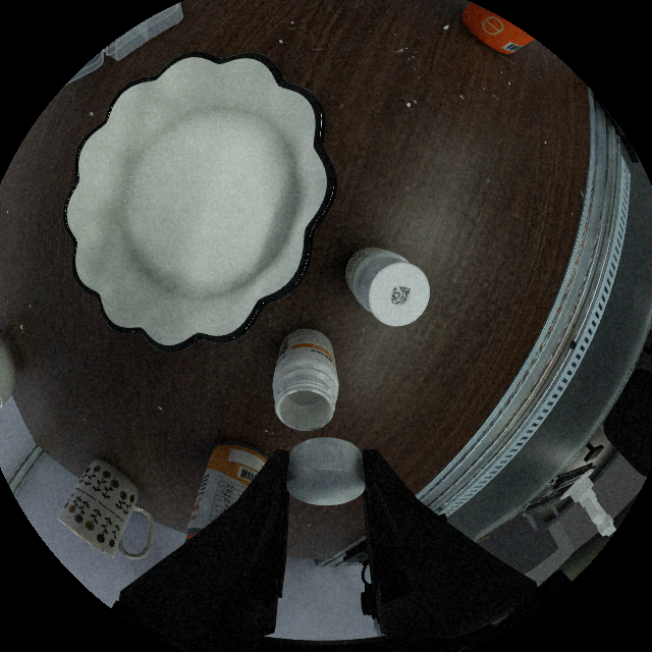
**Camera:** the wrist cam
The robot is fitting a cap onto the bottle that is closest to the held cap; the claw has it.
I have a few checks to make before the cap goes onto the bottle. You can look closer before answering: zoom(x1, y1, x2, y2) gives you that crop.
zoom(270, 300, 450, 480)
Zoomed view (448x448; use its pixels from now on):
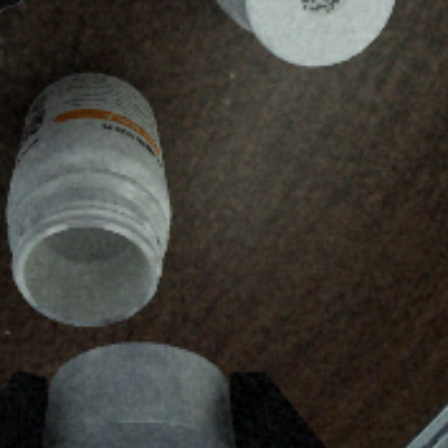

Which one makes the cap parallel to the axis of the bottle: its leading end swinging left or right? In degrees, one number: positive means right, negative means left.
-3

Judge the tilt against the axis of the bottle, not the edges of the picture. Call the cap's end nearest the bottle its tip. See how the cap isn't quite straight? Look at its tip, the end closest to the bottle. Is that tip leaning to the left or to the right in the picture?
Right

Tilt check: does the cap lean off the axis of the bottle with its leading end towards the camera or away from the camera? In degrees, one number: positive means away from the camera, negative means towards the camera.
0

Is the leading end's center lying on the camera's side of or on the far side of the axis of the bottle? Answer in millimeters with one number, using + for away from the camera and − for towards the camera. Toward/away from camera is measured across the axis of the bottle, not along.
12.8
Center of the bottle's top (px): (87, 278)
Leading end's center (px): (138, 398)
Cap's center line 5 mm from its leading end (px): (138, 422)
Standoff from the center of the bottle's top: 16.8 mm
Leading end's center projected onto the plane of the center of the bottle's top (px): (133, 327)
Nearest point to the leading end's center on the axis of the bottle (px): (85, 350)
